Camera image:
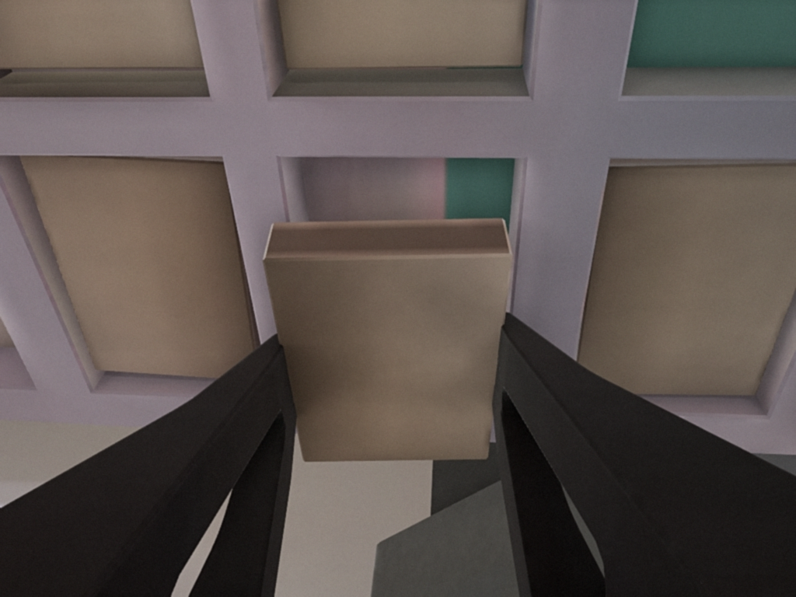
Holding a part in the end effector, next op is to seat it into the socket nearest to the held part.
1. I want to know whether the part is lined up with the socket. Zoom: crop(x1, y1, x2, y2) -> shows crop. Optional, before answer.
crop(200, 60, 670, 530)
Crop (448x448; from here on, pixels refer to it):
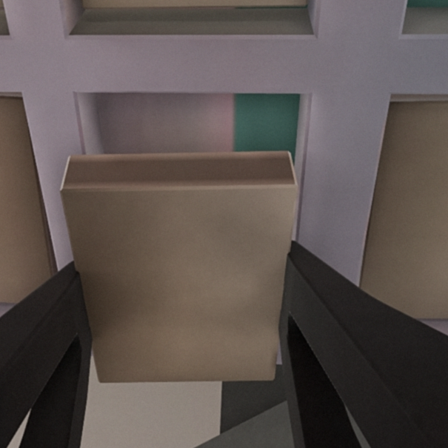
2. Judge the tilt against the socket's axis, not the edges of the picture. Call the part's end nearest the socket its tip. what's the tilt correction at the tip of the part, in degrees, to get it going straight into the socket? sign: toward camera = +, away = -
-4.4°
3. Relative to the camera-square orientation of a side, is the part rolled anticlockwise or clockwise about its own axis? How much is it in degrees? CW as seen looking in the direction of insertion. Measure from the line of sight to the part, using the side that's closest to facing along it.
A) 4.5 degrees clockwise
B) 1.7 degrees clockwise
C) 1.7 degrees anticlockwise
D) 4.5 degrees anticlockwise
C
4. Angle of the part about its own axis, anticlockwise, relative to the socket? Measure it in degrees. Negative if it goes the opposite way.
-0.7
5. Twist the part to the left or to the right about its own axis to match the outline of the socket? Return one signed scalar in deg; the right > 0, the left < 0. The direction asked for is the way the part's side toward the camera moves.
-0.7
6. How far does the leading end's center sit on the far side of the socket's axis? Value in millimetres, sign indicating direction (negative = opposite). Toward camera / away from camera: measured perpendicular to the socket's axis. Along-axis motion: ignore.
5.5
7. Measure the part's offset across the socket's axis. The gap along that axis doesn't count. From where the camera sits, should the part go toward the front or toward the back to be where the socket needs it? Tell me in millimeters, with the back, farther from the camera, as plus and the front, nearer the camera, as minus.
-5.5 mm
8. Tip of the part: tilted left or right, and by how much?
Left by 5.0°
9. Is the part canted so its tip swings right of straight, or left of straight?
Left
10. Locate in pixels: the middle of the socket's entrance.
(194, 226)
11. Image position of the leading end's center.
(183, 262)
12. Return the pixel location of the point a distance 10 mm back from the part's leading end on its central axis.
(183, 300)
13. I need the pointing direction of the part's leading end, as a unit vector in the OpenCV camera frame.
[0.00, -0.66, 0.75]
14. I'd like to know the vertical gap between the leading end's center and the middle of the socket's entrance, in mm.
4.8 mm
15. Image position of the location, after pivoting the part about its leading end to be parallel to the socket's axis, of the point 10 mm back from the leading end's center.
(178, 297)
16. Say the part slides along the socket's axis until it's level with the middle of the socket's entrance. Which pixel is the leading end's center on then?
(185, 246)
